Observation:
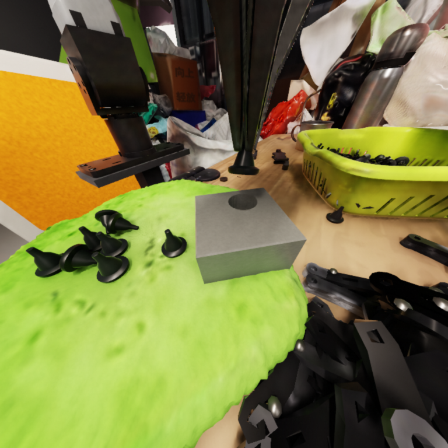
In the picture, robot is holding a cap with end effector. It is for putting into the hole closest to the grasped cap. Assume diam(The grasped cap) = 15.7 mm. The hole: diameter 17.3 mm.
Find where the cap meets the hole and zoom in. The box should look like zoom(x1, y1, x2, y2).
zoom(200, 140, 300, 240)
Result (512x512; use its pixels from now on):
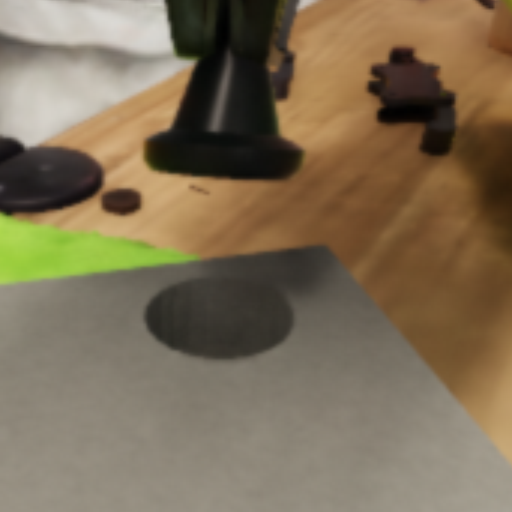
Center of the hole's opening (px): (218,314)
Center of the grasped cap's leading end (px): (220,173)
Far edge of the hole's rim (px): (220,276)
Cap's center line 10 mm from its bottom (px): (232,60)
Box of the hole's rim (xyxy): [144, 277, 294, 359]
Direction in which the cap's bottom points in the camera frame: [-0.06, 0.91, 0.41]
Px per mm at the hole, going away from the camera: 4.7
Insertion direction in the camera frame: [0.04, 0.74, 0.67]
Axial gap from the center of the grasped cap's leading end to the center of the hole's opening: 16.9 mm
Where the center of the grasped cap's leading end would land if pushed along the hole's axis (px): (212,317)
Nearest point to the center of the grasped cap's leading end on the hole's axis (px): (227,171)
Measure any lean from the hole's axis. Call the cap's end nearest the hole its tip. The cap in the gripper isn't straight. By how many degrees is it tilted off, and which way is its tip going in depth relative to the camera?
19°, tip toward the camera
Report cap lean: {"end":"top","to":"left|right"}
{"end":"top","to":"right"}
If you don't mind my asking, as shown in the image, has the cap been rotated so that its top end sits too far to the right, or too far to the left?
Its top end sits 3° too far to the right.
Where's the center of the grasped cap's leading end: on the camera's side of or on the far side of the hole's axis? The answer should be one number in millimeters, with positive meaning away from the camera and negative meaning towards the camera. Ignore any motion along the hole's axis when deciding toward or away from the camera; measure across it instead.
-0.6
